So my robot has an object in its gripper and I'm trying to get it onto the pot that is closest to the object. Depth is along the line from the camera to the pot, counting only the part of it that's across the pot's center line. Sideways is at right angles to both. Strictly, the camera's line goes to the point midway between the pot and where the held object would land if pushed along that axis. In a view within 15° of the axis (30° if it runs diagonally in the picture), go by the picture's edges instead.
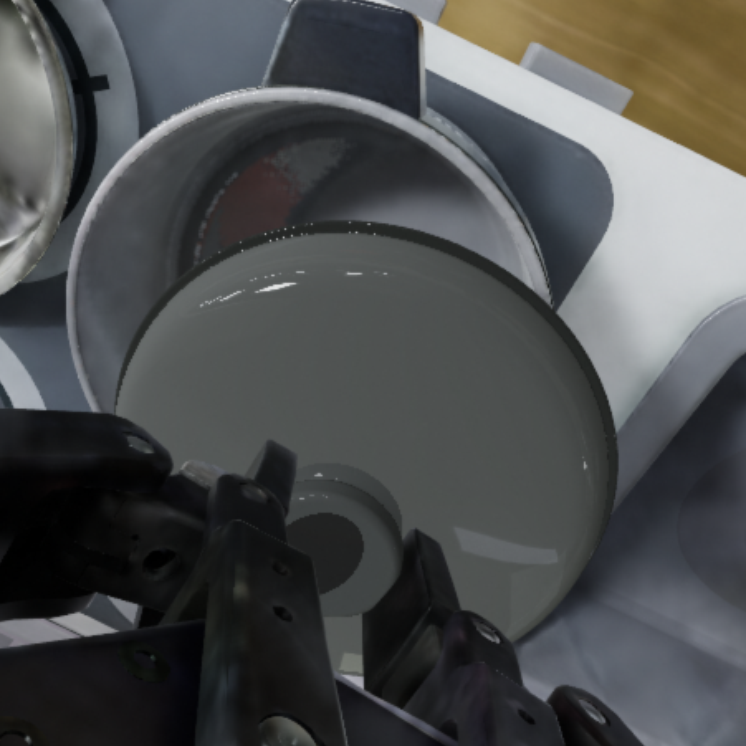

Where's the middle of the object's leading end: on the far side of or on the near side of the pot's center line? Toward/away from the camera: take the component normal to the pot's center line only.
Far side
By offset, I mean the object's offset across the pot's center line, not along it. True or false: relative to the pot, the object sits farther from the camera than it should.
True
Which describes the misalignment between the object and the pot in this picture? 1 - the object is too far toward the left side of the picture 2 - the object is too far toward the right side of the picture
2
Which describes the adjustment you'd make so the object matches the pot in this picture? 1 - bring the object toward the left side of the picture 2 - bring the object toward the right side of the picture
1
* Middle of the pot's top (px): (295, 359)
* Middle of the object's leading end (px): (351, 469)
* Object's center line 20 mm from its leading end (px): (336, 517)
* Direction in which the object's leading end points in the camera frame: [0.20, -0.46, 0.87]
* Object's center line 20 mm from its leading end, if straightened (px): (335, 515)
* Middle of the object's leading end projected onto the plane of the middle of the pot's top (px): (360, 444)
